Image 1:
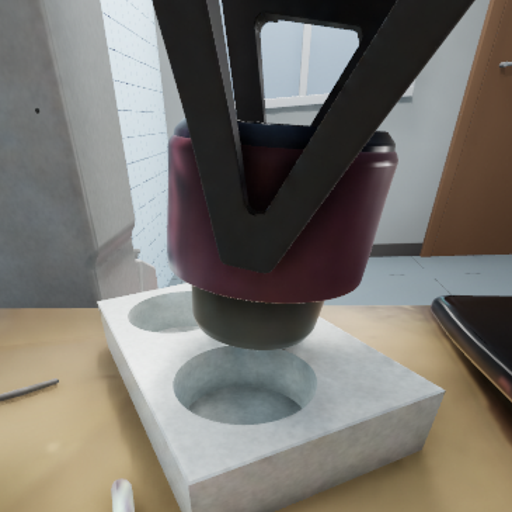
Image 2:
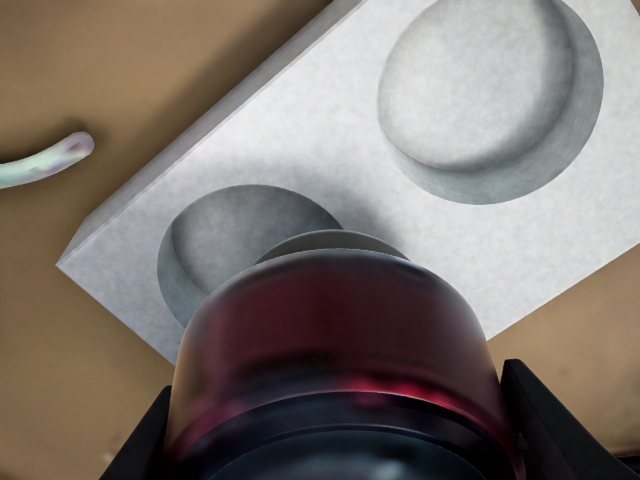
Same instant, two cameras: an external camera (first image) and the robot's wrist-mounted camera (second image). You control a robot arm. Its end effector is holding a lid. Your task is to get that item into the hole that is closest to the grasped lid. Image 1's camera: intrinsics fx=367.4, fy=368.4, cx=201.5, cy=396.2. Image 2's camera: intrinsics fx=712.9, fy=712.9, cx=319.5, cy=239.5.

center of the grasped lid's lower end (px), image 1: x=252, y=323
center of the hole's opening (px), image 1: x=243, y=378
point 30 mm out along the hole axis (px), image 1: x=244, y=304
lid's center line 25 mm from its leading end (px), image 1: x=261, y=260
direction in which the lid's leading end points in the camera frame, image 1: [-0.06, 0.79, 0.61]
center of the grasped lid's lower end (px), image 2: x=332, y=301
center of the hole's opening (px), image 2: x=258, y=277
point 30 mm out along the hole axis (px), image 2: x=250, y=342
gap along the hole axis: 13.9 mm
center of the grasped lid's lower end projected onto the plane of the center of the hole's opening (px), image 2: x=330, y=273
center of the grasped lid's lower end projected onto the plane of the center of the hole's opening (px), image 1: x=251, y=353
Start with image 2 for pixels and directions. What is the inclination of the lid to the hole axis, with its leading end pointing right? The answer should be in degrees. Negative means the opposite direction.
-1
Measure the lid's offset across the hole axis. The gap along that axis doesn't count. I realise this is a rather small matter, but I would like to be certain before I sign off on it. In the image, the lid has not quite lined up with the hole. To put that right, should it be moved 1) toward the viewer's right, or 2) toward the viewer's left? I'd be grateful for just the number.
2
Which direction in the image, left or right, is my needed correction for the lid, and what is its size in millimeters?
Left, 19.6 mm
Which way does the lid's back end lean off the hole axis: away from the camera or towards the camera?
away
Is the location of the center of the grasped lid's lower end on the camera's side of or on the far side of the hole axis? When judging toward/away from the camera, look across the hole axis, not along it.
camera's side
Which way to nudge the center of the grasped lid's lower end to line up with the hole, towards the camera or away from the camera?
away
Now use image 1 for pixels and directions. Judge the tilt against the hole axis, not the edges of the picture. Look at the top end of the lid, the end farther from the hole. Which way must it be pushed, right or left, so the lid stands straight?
Left
